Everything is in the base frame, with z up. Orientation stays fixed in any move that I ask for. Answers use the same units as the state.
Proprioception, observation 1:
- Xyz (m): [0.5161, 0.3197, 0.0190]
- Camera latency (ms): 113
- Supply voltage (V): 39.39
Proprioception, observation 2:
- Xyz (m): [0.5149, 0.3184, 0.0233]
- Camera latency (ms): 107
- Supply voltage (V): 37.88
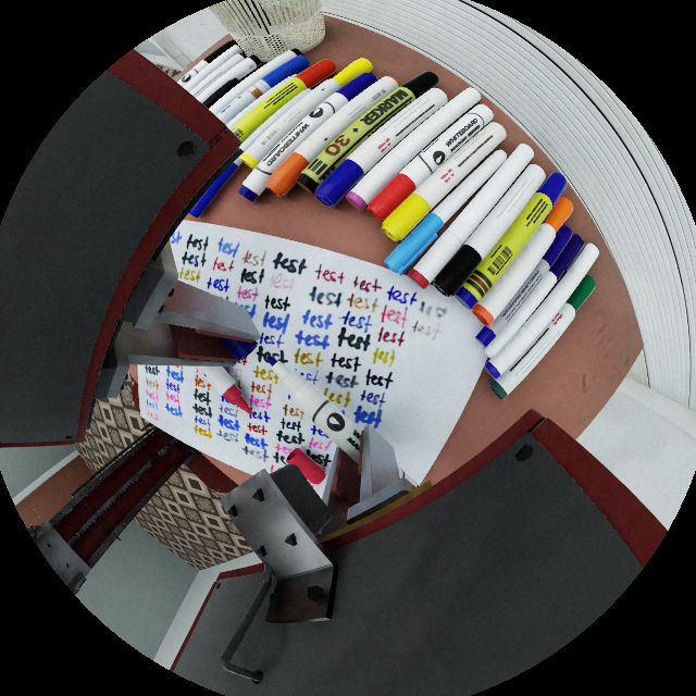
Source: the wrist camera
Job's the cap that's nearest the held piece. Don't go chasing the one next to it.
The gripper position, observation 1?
[0.5161, 0.3197, 0.0190]
